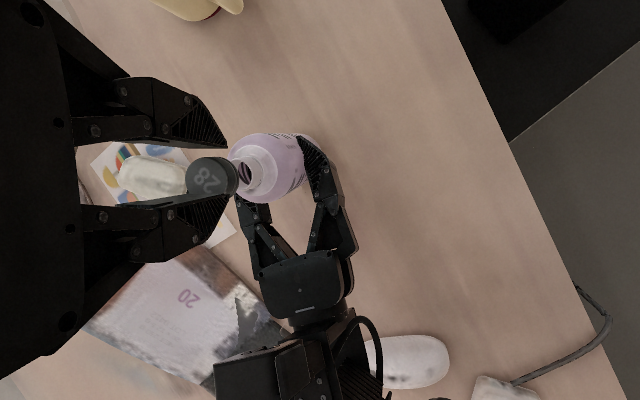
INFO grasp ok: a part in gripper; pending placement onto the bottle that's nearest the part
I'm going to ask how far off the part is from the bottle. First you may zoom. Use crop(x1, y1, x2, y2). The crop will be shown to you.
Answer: crop(180, 120, 280, 220)
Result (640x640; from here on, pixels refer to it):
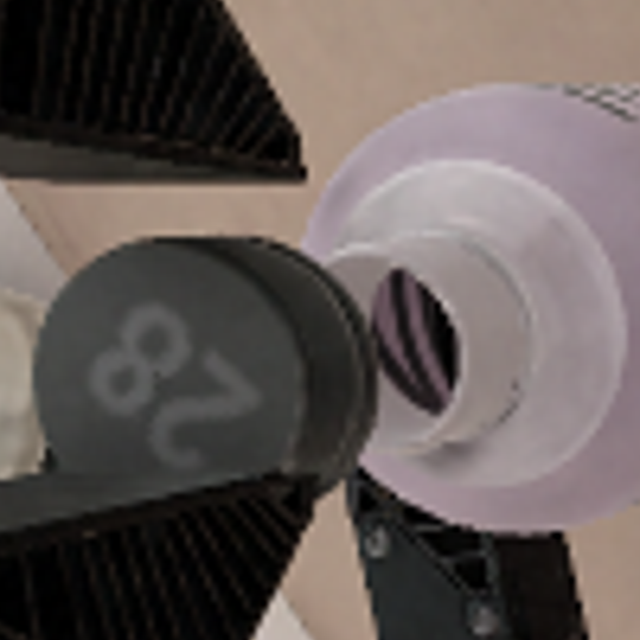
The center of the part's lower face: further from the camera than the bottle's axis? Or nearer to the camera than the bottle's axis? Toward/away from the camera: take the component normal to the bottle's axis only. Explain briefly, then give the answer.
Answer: Leading end at (246, 378), bottle at (375, 353)
Gap along the axis ≈ 20.5 mm
Pushed straight on, it lands at (340, 353)
Its miss has a component of 33.1 px further from the camera
Scale that way ≈ 7.61 px/mm
Offset = 33.1 / 7.61 = 4.3 mm
Final answer: Further
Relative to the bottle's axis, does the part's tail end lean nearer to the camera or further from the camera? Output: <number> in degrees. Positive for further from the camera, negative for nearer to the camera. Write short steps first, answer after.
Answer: Leading end at (246, 378)
10 mm back along its center line: (201, 383)
If it were straight, that would be at (193, 393)
The difference has a component of 9.8 px nearer to the camera
At about 8.55 px/mm, that's 9.8 / 8.55 = 1.1 mm
Its tail end leans asin(1.1 / 10) = 6° that way, so its leading end points further from the camera
Final answer: -6
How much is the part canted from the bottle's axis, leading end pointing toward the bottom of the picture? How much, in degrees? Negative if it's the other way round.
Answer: 4
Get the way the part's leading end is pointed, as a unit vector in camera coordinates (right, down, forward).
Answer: [0.12, -0.12, 0.99]
